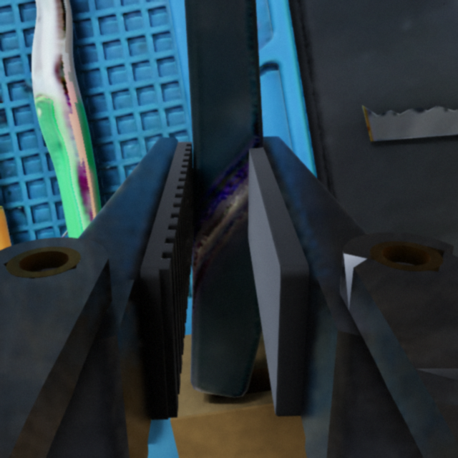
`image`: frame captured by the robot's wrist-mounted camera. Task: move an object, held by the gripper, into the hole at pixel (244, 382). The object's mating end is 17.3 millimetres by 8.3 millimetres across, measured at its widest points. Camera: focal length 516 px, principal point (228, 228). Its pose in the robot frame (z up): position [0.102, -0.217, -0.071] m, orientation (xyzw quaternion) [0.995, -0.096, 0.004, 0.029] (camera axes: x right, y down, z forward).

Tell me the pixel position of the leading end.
(225, 390)

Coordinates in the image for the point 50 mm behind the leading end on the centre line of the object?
(221, 205)

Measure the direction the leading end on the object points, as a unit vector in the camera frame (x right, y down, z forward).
[0.01, 0.94, 0.35]

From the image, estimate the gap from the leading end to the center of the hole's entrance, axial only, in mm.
2.6 mm

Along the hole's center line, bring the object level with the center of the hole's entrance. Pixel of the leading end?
(226, 398)

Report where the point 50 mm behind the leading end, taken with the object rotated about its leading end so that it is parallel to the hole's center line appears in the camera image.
(191, 208)

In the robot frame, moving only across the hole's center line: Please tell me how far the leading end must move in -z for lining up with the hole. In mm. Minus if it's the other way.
+5.3

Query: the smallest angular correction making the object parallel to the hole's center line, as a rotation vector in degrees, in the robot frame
[0, -2, 7]

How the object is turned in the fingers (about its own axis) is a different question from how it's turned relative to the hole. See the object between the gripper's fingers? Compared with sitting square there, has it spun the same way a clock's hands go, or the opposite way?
It has spun the same way as a clock's hands, by 2°.

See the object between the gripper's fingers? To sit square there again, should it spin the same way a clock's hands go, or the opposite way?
It should spin the opposite way to a clock's hands, by 2°.

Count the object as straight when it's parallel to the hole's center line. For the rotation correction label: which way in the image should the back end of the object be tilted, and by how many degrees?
Left, 8°

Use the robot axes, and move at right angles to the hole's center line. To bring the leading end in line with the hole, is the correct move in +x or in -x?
+x

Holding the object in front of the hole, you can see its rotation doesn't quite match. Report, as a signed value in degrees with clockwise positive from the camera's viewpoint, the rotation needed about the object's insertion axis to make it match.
-3 degrees

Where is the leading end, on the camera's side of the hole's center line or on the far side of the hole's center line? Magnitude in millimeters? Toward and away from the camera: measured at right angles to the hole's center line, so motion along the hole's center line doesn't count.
camera's side, 5.4 mm

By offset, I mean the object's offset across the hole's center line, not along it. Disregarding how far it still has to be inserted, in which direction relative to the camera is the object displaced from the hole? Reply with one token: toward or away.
toward

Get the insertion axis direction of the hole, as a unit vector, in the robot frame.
[-0.03, -0.95, -0.30]
